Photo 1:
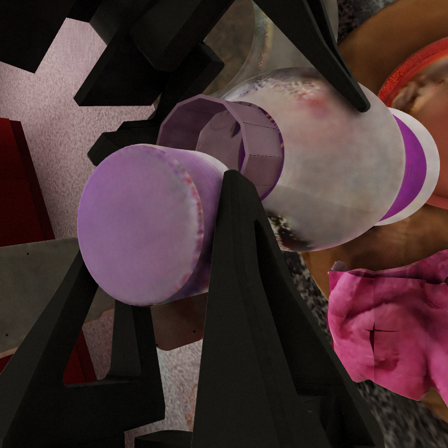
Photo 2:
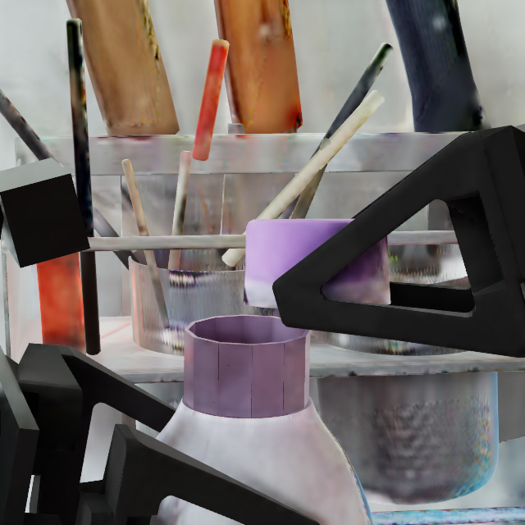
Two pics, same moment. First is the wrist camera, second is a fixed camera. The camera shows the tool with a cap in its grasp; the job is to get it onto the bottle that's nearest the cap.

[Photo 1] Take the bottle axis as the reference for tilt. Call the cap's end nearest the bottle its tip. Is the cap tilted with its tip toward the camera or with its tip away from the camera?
It's tilted 8.1° with its tip away from the camera.
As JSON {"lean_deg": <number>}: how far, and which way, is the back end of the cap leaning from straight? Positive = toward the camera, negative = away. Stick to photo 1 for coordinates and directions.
{"lean_deg": 8.1}
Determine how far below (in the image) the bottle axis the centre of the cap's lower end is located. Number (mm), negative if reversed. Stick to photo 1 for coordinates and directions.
24.0
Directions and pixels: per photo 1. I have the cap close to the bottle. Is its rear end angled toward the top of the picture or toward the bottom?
Top
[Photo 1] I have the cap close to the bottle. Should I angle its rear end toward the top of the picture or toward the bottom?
Bottom
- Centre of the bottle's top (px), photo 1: (197, 153)
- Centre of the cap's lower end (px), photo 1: (183, 221)
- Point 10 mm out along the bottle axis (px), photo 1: (180, 151)
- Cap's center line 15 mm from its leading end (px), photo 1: (158, 222)
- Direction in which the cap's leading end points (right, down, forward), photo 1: [0.54, 0.06, 0.84]
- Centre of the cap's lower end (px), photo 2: (316, 304)
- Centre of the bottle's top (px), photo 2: (247, 328)
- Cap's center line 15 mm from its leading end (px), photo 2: (316, 259)
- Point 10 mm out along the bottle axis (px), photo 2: (248, 299)
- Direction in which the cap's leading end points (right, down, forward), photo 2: [0.00, 1.00, 0.04]
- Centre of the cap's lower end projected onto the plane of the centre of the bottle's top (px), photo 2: (316, 334)
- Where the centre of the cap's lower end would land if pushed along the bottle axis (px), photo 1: (201, 219)
